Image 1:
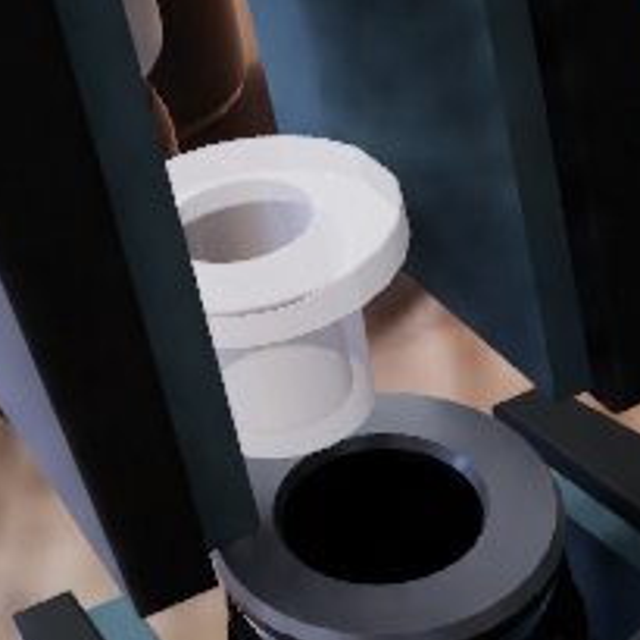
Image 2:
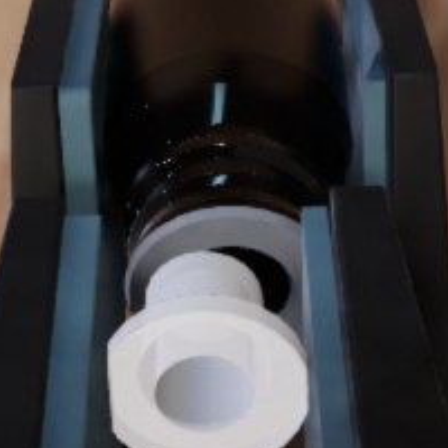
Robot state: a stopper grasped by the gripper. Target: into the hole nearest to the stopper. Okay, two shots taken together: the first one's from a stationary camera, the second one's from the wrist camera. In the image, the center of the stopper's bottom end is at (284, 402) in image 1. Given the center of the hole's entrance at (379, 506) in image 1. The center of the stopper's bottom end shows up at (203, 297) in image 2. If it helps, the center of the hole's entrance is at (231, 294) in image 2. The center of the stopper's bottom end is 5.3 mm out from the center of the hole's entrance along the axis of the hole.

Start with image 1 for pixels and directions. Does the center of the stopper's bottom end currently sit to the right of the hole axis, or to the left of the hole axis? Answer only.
Left

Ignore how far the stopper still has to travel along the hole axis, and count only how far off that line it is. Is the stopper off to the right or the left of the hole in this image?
The left

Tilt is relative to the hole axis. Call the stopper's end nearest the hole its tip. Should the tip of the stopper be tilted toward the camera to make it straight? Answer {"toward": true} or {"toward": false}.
{"toward": false}

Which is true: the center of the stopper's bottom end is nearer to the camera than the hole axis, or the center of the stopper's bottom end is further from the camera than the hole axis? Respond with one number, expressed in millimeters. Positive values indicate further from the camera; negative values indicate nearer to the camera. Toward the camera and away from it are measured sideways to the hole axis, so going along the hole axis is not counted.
3.6

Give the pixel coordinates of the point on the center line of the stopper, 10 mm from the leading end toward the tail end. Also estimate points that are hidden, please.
(247, 255)

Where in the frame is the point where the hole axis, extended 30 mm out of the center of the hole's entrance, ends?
(289, 57)

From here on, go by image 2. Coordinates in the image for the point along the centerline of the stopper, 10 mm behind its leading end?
(204, 375)

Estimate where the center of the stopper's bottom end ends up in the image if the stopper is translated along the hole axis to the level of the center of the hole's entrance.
(203, 255)

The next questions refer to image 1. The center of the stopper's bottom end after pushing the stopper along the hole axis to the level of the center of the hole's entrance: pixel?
(300, 471)
